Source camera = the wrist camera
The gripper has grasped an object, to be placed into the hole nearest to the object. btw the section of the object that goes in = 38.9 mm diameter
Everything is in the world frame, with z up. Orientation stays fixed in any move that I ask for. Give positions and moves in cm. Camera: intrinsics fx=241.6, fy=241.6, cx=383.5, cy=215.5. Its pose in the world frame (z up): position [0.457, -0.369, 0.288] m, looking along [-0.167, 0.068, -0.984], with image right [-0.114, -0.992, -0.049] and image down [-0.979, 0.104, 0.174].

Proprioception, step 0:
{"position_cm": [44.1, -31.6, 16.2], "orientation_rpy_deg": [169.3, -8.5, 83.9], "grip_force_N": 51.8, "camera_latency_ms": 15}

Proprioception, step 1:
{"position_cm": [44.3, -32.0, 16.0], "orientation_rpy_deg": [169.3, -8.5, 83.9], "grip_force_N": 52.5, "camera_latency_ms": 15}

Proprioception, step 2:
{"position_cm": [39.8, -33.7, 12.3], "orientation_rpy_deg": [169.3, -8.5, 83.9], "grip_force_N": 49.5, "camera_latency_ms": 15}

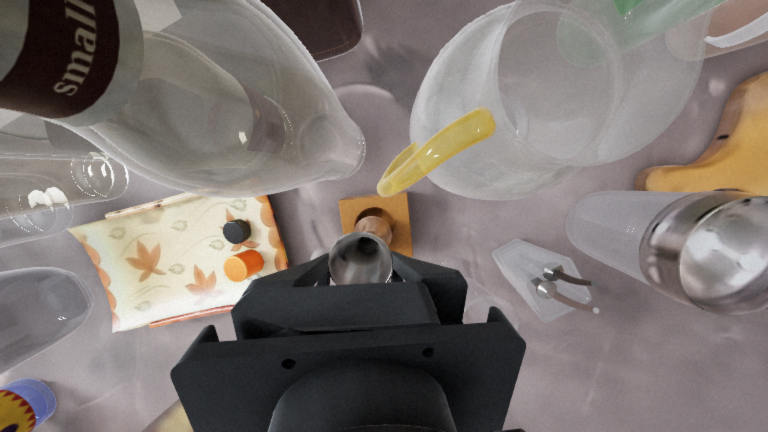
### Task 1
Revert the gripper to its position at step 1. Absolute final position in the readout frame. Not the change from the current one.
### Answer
[44.3, -32.0, 16.0]
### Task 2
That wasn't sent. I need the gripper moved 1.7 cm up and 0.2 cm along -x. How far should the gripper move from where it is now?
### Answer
[-0.2, 0.0, 1.7]
